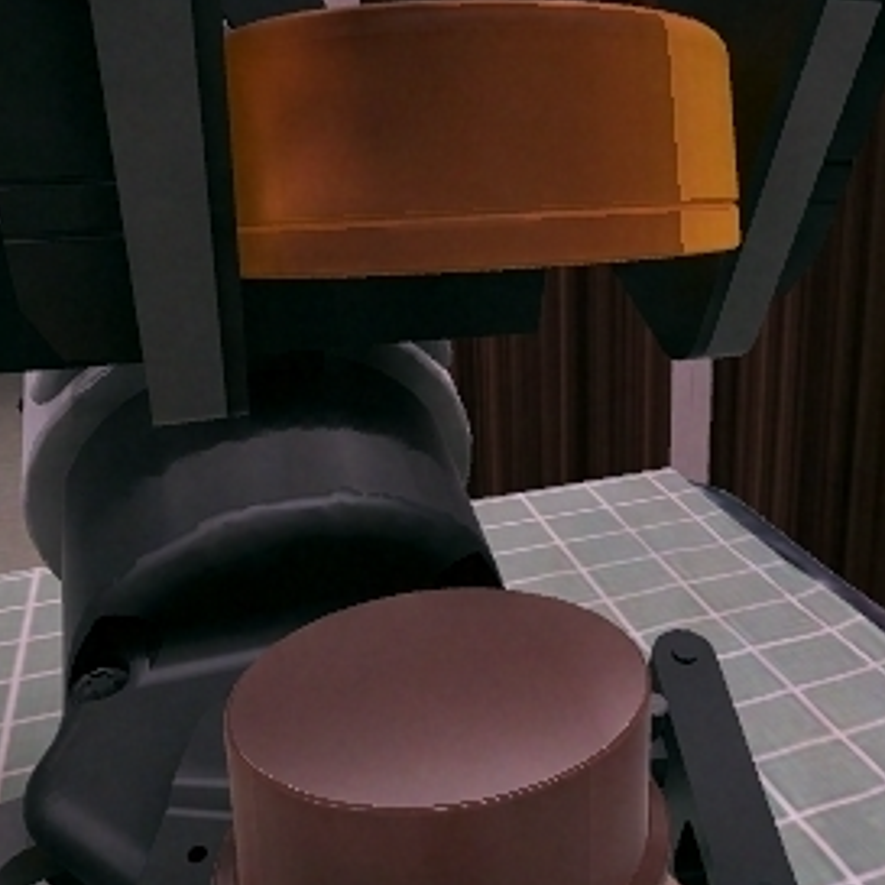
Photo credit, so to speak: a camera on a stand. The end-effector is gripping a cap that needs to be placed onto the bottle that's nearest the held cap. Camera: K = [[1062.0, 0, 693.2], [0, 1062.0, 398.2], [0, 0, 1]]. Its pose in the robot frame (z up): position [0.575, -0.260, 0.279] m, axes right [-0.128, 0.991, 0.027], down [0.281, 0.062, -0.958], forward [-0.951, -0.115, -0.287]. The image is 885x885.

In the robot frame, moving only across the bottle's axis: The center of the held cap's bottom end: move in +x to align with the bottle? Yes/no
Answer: yes

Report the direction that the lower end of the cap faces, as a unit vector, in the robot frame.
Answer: [0.10, 0.09, -0.99]

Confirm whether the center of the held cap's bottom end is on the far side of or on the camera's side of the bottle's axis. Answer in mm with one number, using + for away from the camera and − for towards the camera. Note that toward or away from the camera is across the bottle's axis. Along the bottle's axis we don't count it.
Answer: +5.3

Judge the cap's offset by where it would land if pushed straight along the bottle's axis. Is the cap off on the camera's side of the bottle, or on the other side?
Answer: the other side

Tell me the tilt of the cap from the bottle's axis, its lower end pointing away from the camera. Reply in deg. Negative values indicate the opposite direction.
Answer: -7

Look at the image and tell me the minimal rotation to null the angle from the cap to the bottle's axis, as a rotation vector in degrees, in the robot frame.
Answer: [-5, 6, 0]

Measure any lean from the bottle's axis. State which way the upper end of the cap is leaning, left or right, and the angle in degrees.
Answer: Left, 3 degrees

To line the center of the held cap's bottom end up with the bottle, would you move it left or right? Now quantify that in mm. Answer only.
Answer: 5.0 mm left
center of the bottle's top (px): (446,676)
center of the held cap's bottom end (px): (493,258)
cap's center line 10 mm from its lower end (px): (483,130)
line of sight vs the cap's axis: 88 degrees
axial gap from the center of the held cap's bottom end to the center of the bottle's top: 34.4 mm
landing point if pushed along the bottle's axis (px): (504,640)
